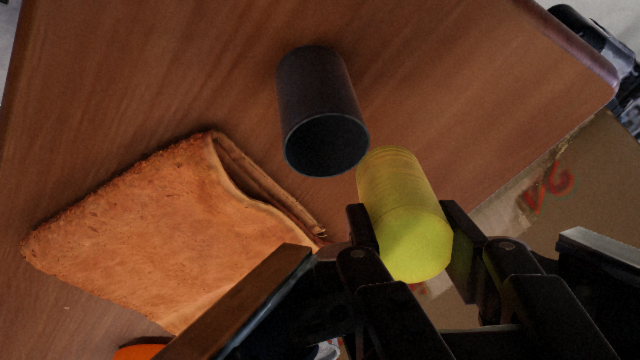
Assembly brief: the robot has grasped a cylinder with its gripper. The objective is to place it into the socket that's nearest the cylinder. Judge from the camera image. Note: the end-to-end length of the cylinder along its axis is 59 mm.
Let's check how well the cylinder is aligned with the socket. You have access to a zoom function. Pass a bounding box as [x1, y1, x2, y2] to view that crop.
[210, 10, 560, 360]
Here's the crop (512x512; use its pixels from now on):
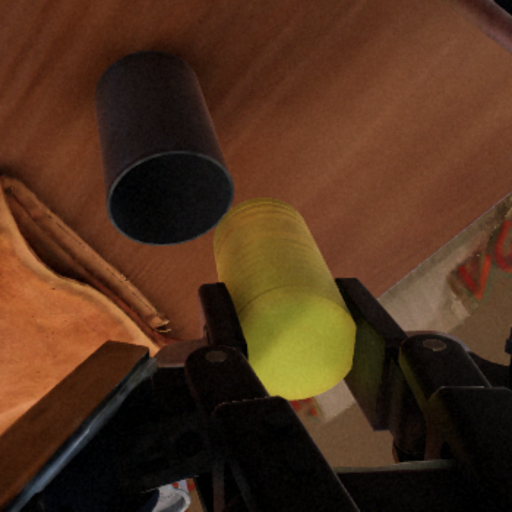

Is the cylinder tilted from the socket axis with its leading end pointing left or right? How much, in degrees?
right, 2 degrees

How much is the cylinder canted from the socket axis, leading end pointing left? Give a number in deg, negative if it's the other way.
-2

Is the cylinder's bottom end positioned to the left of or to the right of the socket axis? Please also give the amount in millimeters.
right, 24 mm

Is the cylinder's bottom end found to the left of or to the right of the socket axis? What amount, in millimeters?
right, 24 mm

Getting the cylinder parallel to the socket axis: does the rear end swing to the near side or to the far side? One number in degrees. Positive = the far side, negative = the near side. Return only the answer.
23

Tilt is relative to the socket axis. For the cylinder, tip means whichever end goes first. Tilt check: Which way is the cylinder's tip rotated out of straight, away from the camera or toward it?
The tip is rotated 23° away from the camera.
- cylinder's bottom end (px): x=260, y=241
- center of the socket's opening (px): x=171, y=201
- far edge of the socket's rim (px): x=184, y=241
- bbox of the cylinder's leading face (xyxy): [213, 197, 308, 282]
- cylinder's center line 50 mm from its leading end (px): x=288, y=327
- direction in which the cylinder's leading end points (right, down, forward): [0.00, -0.43, 0.90]
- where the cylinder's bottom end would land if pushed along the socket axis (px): x=241, y=186
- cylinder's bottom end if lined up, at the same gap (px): x=184, y=257
